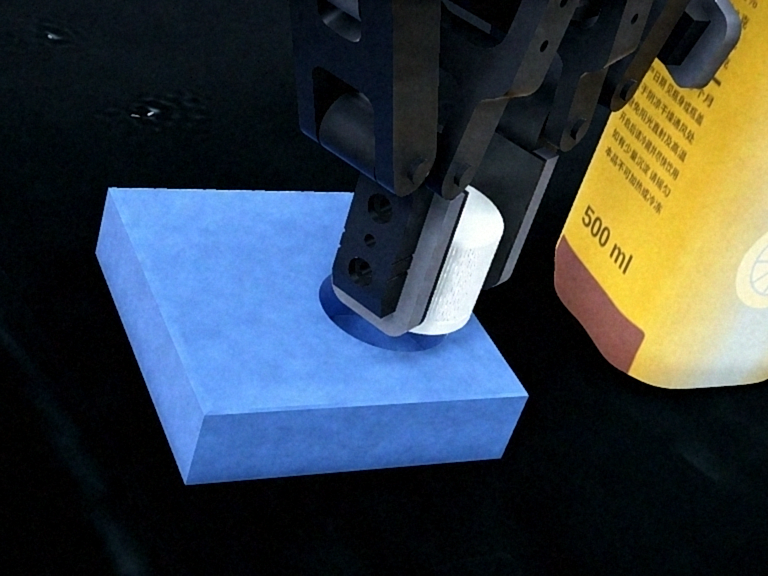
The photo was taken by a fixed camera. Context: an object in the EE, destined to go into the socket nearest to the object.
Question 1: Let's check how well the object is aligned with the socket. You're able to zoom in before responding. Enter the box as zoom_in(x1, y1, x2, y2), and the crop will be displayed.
zoom_in(210, 140, 520, 450)
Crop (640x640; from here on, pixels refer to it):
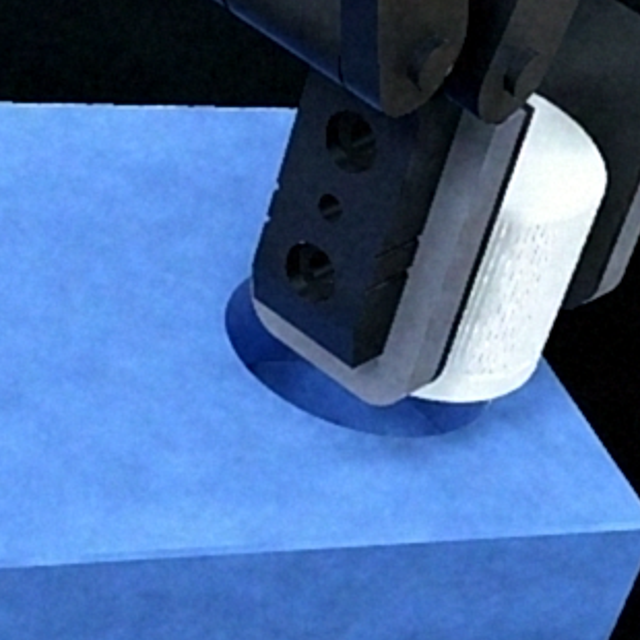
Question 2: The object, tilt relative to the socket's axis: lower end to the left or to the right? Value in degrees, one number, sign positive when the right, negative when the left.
0
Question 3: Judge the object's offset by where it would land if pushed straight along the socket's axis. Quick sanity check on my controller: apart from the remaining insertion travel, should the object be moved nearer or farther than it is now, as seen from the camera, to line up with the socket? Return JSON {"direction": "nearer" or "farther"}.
{"direction": "farther"}
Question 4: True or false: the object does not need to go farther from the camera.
False
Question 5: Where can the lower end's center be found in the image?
(414,320)
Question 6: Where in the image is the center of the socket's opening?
(361,346)
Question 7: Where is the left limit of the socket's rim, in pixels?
(228,299)
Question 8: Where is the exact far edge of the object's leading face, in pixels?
(436,255)
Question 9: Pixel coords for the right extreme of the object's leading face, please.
(536,363)
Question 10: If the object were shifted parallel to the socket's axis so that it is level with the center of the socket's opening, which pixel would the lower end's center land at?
(393,376)
